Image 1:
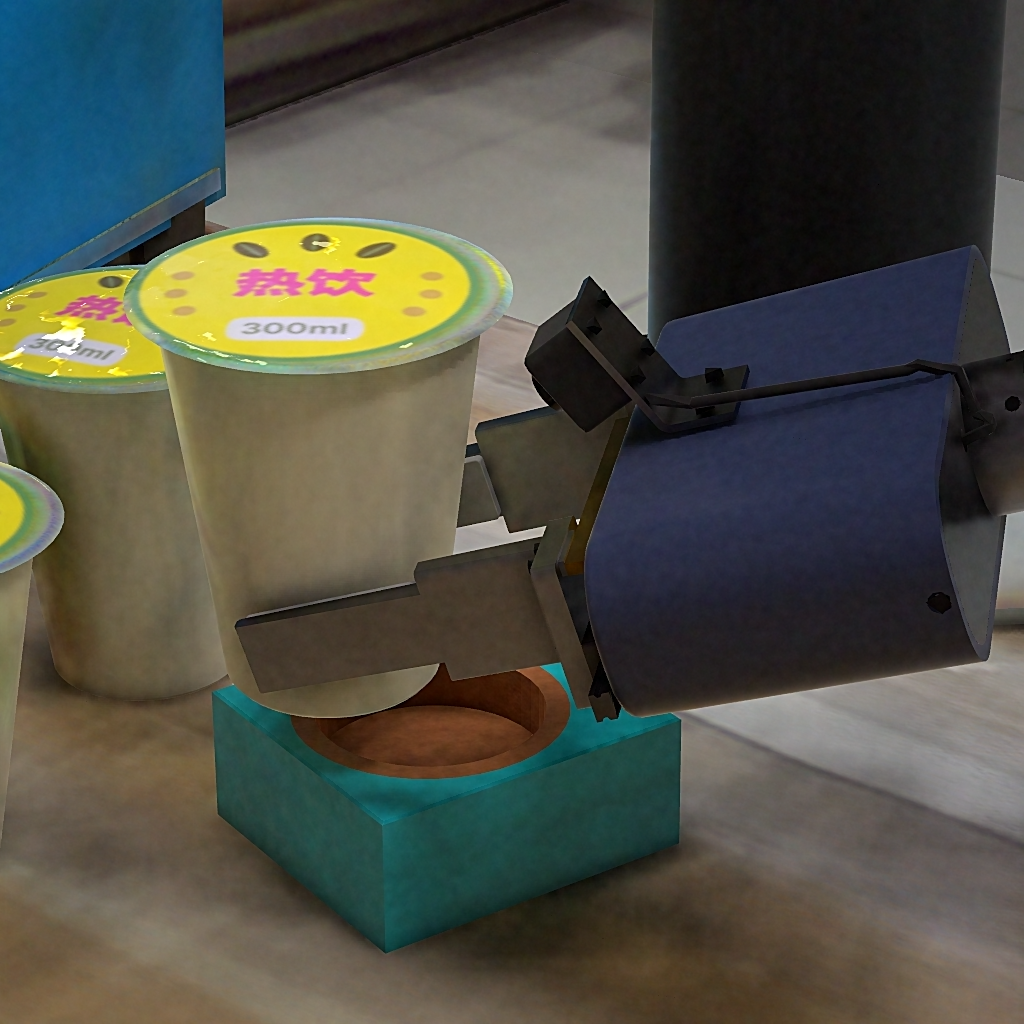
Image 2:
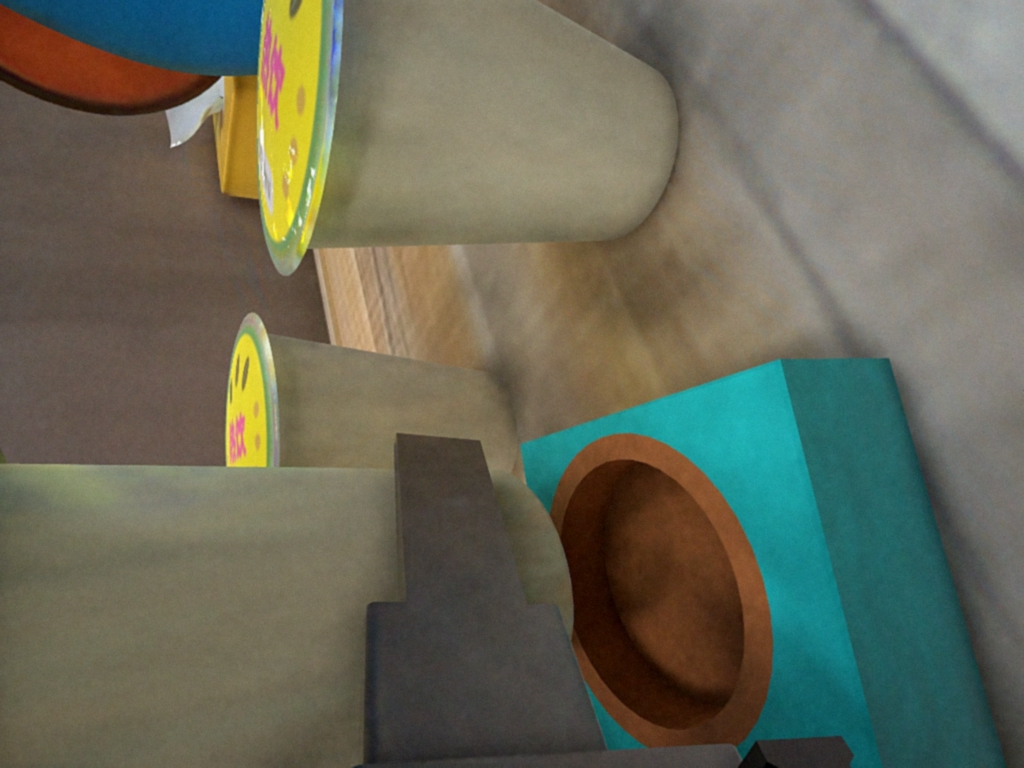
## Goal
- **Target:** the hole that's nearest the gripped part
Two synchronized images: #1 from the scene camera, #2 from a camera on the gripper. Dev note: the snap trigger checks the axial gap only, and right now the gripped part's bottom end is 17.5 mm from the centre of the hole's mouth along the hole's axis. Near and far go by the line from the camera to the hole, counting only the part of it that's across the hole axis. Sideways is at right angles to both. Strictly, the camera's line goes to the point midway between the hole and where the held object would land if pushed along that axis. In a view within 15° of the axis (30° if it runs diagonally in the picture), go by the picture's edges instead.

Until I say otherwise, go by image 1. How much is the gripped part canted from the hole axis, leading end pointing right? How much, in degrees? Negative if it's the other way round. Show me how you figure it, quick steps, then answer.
Leading end at (333, 667)
50 mm back along its center line: (326, 492)
If it were straight, that would be at (328, 490)
The difference has a component of 1.3 px left
At about 4.02 px/mm, that's 1.3 / 4.02 = 0.3 mm
Its rear end leans asin(0.3 / 50) = 0° that way
So: 0
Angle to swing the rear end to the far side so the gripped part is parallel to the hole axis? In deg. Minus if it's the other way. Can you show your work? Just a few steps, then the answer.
Leading end at (333, 667)
50 mm back along its center line: (326, 492)
If it were straight, that would be at (328, 490)
The difference has a component of 2.0 px to the near side
At about 1.73 px/mm, that's 2.0 / 1.73 = 1.2 mm
Its rear end leans asin(1.2 / 50) = 1° that way, so its leading end points to the far side
So: +1
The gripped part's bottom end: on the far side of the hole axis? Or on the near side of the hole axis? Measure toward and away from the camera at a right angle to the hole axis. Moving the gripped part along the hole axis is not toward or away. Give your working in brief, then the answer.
Image 1: leading end at (333, 667), hole at (430, 708)
Image 2: leading end at (514, 575), hole at (635, 588)
Let g be the gap along the axis, d the offset away from image 1's camera, and s the offset to the right in image 1
s ≈ -24.6 mm
In image 1 it looks 10.9 mm out along the axis: 0.87 g + 0.49 d + 0.01 s = 10.9
In image 2 it looks 28.7 mm out along the axis: 0.77 g - 0.43 d - 0.47 s = 28.7
Solving: g = 17.6 mm, d = -8.4 mm
So: near side
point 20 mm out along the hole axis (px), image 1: (429, 640)
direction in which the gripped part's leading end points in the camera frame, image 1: [0.01, 0.89, 0.46]
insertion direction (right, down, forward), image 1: [0.01, 0.90, 0.44]
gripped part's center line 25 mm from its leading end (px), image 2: (423, 597)
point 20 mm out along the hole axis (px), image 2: (567, 606)
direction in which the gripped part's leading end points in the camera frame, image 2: [0.86, -0.05, 0.51]
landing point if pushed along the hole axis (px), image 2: (568, 563)
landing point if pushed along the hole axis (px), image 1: (335, 726)
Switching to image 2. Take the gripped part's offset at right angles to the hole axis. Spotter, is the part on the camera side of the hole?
No
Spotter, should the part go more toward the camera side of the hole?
Yes
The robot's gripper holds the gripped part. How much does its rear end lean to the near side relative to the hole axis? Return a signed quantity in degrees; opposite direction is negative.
-1
